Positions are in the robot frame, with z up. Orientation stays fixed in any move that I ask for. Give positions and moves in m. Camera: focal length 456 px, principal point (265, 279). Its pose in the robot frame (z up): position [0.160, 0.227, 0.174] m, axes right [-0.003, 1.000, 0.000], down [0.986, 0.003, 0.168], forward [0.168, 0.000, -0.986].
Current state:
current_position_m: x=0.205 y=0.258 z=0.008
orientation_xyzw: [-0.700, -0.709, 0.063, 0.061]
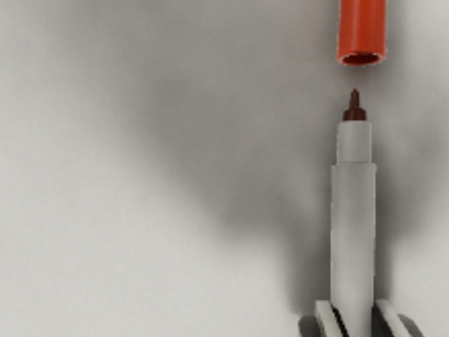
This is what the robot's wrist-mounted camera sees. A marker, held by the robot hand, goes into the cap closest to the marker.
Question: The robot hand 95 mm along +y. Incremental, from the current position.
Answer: x=0.000 y=0.095 z=0.000
